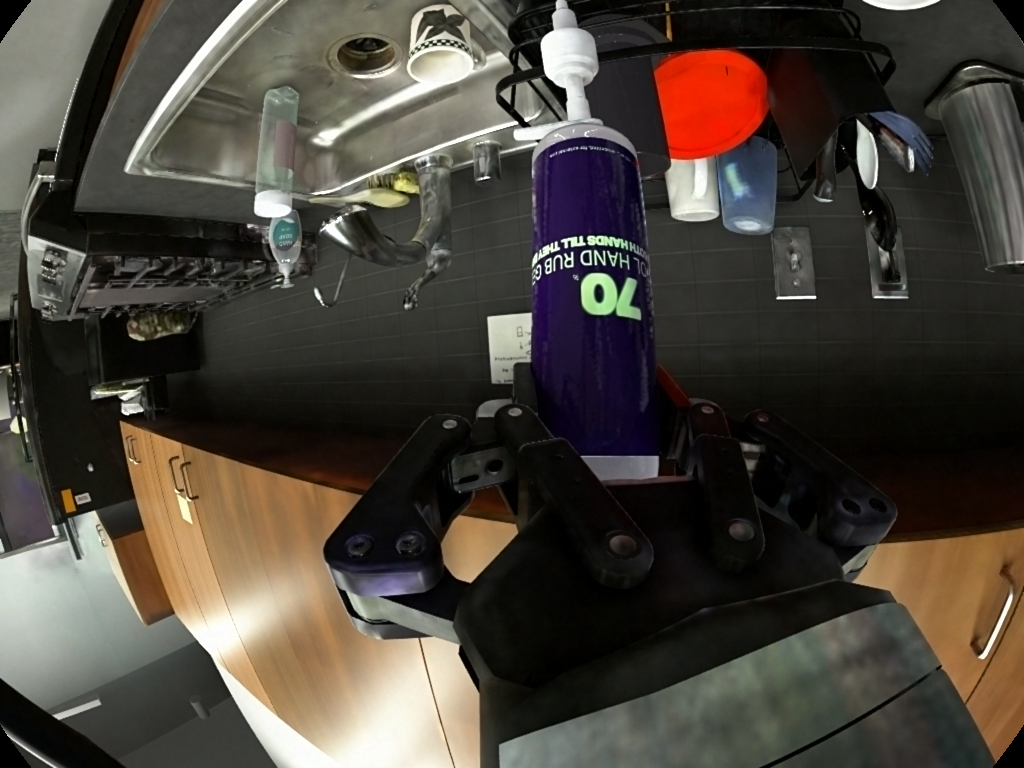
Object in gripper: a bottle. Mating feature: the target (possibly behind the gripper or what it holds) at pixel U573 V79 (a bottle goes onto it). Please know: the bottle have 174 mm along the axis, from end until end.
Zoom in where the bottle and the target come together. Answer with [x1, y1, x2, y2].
[480, 30, 790, 340]
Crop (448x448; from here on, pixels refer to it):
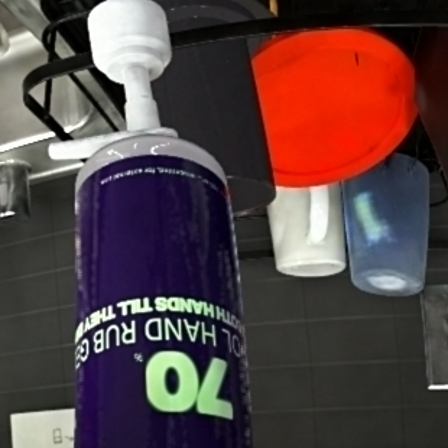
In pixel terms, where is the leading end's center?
(150, 178)
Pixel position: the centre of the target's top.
(134, 71)
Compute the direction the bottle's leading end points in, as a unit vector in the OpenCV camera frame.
[0.03, -0.98, 0.17]
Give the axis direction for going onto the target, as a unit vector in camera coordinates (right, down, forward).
[-0.07, -0.99, -0.11]
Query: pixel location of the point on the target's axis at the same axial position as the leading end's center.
(149, 178)
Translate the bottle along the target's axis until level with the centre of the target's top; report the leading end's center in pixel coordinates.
(135, 72)
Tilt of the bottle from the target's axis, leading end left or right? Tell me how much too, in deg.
2° right
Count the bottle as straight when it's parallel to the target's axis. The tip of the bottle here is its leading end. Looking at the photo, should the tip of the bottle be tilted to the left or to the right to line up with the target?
To the left.
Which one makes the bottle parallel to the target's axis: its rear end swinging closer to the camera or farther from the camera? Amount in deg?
17° farther
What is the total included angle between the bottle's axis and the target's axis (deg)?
17
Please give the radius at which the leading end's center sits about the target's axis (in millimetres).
0.6
